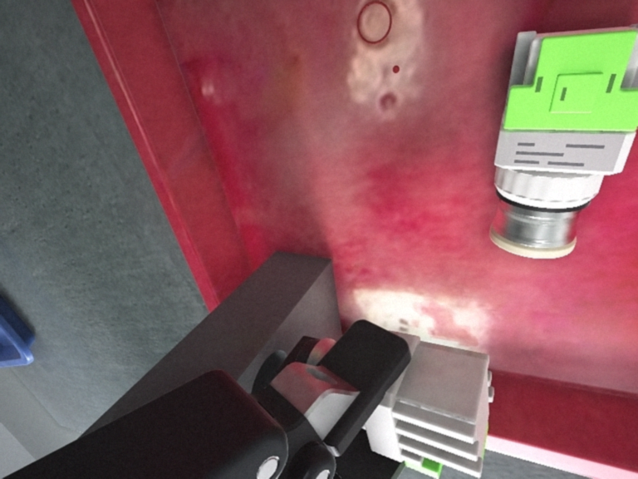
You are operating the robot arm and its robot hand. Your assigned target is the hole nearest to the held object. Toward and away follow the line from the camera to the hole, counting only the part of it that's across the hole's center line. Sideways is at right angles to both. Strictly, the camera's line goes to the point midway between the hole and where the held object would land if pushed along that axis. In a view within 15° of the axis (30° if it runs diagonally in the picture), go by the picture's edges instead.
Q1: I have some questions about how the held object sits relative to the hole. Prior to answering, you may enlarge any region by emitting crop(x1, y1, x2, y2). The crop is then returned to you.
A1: crop(220, 150, 540, 470)
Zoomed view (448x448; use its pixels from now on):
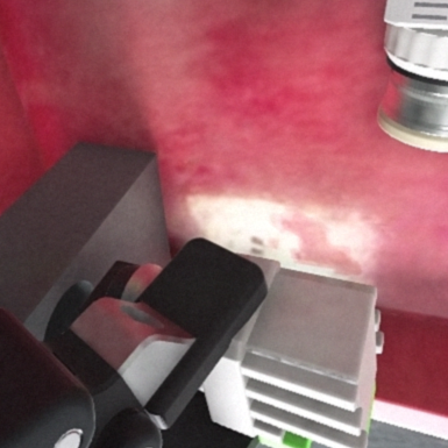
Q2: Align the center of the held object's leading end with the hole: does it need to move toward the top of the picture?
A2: No
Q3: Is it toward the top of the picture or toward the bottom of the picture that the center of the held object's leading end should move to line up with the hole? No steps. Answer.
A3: Down
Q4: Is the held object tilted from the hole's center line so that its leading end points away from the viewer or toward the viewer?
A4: Away
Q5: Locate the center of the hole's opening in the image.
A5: (72, 329)
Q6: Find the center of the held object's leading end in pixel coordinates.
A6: (101, 296)
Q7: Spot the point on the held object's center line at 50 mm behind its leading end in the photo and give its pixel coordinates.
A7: (270, 346)
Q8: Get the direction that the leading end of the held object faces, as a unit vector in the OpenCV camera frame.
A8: [-0.84, -0.04, 0.54]
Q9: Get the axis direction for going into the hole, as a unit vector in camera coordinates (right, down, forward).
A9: [-0.89, -0.11, 0.45]
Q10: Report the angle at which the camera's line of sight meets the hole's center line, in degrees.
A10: 61 degrees
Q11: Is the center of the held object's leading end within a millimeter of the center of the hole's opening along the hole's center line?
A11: No
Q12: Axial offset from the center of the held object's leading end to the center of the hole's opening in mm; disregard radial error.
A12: 7 mm
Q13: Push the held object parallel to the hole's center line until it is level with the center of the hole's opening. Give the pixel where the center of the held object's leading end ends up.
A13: (80, 290)
